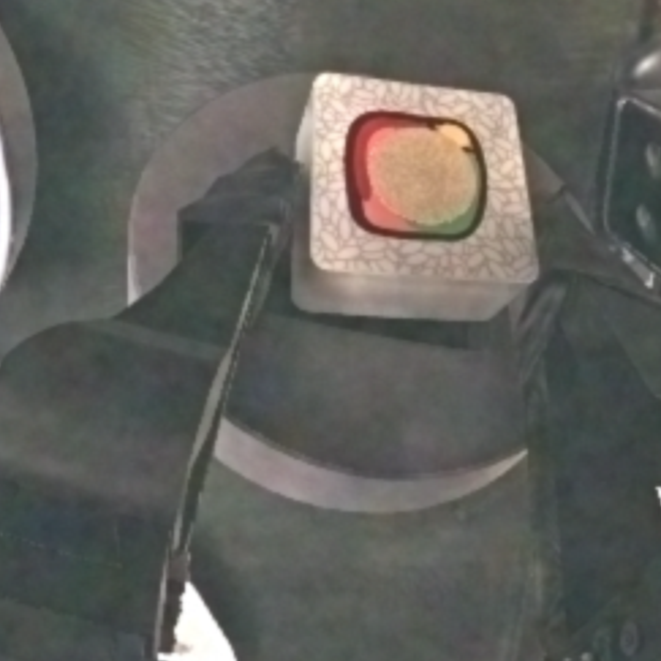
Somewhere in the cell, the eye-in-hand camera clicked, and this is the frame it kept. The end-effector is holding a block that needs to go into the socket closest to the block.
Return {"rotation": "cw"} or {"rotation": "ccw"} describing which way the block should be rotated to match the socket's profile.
{"rotation": "cw"}
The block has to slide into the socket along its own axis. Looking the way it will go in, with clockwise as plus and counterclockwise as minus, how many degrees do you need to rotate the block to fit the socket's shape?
+8°
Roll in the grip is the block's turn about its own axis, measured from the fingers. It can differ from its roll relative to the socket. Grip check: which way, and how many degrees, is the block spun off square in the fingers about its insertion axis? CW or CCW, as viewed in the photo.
CCW 9°
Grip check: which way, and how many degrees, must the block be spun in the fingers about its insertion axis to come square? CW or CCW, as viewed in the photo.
CW 9°
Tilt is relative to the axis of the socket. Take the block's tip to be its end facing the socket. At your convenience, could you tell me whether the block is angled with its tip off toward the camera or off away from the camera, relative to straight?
Away
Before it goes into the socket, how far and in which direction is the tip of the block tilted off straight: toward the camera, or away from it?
11° away from the camera
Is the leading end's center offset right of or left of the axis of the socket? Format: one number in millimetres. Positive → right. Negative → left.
0.2
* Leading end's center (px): x=392, y=225
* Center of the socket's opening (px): x=383, y=242
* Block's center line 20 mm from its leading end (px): x=421, y=178
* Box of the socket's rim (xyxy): [257, 139, 490, 353]
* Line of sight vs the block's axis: 28°
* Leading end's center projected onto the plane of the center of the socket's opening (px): x=384, y=242
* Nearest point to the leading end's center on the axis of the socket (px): x=390, y=226
